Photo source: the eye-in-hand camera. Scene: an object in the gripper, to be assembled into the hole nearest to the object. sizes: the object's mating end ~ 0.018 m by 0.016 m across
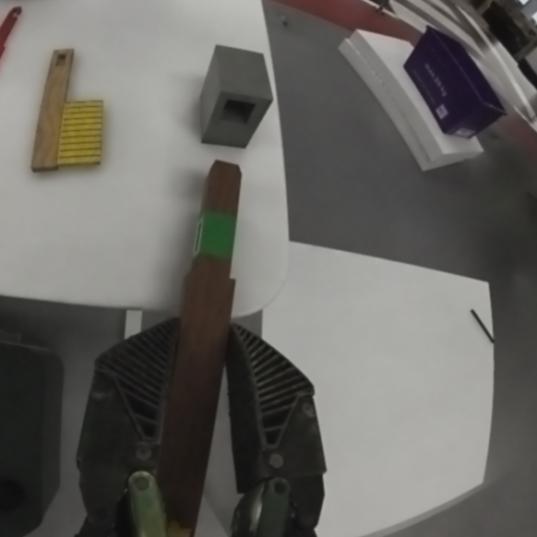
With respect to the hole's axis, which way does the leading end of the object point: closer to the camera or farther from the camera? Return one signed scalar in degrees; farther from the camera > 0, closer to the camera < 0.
-1
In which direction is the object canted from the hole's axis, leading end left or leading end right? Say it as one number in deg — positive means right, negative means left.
9
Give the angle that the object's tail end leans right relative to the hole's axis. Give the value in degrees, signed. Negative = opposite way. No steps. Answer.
-9
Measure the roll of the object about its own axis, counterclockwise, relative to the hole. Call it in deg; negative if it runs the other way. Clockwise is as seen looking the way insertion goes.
1
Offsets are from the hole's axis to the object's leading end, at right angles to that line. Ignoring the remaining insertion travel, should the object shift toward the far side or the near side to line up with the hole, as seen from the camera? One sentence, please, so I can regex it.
It should shift toward the near side.
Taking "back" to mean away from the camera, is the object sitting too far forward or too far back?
too far back
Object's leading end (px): (223, 168)
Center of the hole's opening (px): (237, 112)
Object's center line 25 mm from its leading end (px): (218, 210)
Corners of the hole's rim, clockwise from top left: (227, 99), (256, 104), (245, 124), (218, 120)
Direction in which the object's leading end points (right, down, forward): [0.15, -0.97, 0.20]
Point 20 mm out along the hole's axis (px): (240, 139)
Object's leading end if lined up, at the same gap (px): (242, 161)
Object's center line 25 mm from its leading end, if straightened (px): (226, 210)
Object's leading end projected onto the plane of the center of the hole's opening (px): (220, 119)
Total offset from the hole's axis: 12 mm
